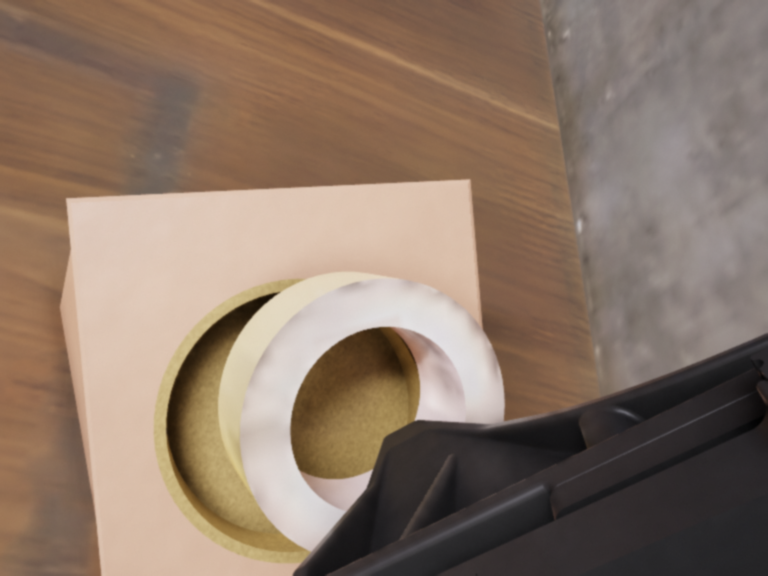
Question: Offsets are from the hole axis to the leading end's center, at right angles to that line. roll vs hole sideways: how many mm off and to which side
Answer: 10.6 mm, right

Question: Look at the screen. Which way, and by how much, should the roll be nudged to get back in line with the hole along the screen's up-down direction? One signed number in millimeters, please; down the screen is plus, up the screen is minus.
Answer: +7.1 mm

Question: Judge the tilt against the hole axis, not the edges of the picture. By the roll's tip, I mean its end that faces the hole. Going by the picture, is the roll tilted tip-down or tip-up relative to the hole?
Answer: tip-up

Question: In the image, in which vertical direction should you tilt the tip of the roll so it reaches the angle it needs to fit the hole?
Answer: Down

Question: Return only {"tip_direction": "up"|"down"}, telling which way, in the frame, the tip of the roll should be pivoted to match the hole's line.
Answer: {"tip_direction": "down"}

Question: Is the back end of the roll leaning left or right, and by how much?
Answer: Right, 7°

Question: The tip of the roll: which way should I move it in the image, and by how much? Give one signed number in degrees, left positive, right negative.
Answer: -7°

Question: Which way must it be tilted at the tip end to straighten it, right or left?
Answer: right
